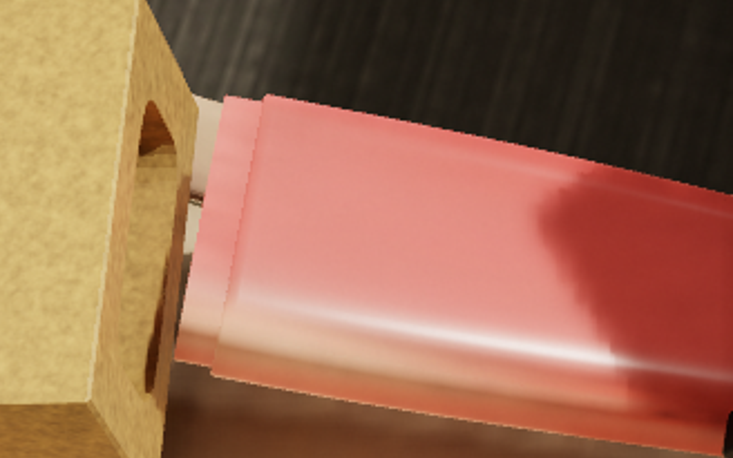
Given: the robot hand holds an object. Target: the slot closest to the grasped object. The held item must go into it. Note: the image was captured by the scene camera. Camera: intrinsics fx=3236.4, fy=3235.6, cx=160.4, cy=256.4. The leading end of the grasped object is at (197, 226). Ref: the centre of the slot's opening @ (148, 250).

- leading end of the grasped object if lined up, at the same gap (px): (195, 248)
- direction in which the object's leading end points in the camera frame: [-0.98, -0.19, 0.00]
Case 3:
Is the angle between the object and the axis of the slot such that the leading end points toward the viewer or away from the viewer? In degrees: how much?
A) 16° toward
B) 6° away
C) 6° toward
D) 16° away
A
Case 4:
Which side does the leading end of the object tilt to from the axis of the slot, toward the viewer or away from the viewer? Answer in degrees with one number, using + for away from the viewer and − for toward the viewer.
-16
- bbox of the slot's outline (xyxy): [119, 102, 177, 401]
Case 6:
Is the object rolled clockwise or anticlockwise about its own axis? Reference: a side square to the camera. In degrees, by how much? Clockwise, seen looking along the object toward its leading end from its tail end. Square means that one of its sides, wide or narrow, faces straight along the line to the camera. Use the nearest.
27° clockwise
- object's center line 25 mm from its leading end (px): (356, 256)
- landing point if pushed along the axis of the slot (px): (150, 227)
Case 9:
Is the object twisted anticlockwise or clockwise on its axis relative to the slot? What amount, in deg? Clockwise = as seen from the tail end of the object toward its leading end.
0°
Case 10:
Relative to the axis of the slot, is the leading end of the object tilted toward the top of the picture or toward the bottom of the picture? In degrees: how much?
13° up
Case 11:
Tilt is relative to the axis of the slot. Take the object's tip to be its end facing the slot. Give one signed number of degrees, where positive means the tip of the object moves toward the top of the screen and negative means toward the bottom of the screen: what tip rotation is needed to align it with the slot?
-13
